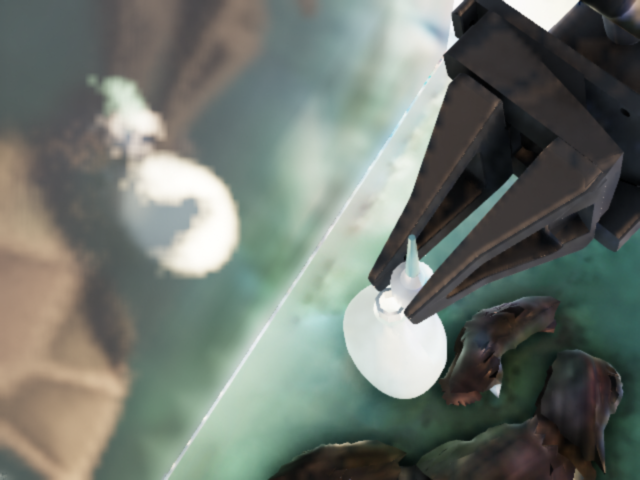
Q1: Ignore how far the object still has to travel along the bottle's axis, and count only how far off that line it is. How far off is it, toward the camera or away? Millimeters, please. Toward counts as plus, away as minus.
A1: +1.1 mm
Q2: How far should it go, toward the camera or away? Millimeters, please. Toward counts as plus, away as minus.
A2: -1.1 mm
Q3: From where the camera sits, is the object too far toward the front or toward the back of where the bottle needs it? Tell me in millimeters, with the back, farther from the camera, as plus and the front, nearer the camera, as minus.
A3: -1.1 mm
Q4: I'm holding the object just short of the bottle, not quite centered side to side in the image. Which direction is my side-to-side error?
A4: Rightward.
